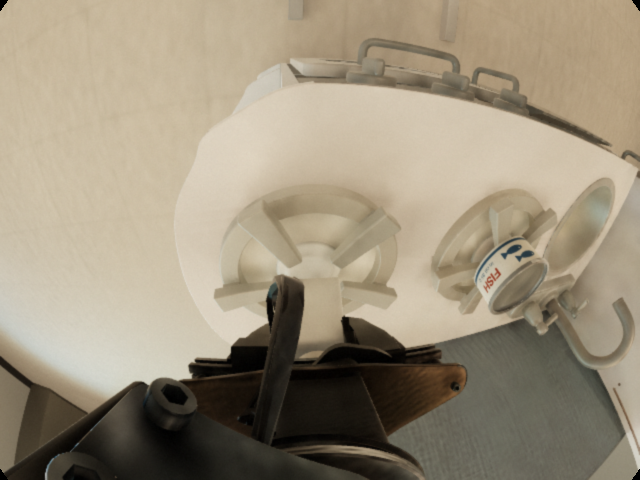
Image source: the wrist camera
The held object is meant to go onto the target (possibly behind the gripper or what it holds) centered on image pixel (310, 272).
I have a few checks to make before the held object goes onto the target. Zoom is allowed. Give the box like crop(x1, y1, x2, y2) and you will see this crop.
crop(230, 210, 410, 390)
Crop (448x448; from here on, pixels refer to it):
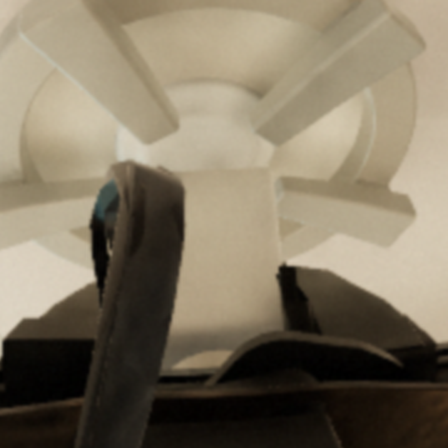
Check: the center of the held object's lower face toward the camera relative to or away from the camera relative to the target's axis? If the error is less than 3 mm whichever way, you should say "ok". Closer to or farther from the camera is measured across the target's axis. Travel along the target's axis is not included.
away
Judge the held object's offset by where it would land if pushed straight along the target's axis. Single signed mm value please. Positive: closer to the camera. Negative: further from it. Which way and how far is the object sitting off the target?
-4
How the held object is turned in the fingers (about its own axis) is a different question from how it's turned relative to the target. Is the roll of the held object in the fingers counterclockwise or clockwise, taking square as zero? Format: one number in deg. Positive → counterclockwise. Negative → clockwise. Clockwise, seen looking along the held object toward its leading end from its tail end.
-2
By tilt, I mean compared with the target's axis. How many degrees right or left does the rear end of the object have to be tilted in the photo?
2° right.
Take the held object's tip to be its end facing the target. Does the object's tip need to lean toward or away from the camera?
It needs to lean toward the camera.
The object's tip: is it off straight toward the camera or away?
Away, by 22°.
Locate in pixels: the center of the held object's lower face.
[204, 229]
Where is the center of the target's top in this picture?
[200, 155]
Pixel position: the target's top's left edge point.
[140, 164]
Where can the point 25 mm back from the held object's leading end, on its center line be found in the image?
[209, 283]
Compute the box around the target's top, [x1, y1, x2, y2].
[140, 111, 259, 194]
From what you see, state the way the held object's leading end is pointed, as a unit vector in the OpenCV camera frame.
[-0.07, -0.31, 0.95]
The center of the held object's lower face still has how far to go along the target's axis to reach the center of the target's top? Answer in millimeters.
24 mm
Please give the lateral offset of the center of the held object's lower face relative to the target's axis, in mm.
4
